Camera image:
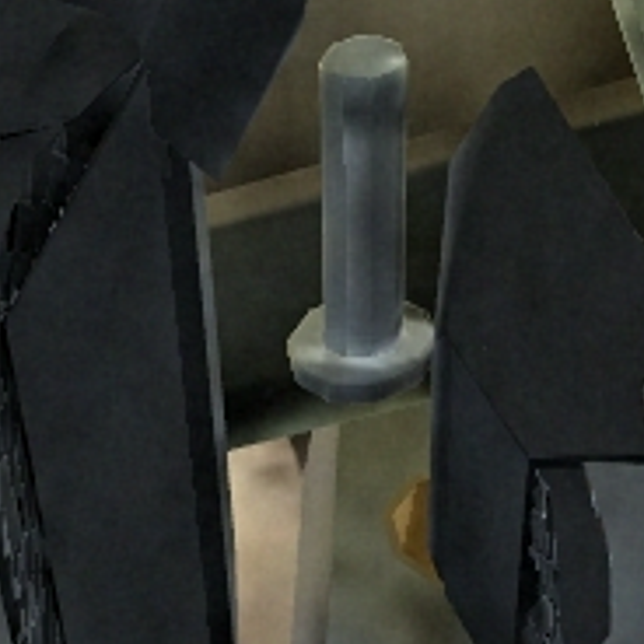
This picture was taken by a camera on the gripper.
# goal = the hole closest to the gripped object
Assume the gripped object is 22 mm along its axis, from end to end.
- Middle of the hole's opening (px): (485,527)
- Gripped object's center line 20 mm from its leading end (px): (363,96)
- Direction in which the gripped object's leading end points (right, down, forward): [0.01, 0.78, 0.63]
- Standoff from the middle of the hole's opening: 10.6 mm
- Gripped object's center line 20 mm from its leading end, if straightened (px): (415,83)
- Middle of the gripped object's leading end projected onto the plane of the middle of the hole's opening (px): (339,486)

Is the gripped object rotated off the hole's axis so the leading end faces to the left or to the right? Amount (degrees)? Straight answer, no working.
Right, 8°

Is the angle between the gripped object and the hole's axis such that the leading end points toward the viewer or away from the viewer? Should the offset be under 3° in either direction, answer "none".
Away

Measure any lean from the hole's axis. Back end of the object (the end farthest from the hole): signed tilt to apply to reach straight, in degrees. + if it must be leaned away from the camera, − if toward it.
7°

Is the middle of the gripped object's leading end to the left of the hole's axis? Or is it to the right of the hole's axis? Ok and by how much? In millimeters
Left, 10.0 mm

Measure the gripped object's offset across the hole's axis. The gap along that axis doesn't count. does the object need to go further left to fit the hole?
no

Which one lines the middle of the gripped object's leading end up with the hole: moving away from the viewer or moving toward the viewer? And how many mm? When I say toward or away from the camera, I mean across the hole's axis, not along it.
Toward, 1.0 mm

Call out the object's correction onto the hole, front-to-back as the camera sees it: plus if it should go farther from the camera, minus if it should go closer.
-1.0 mm
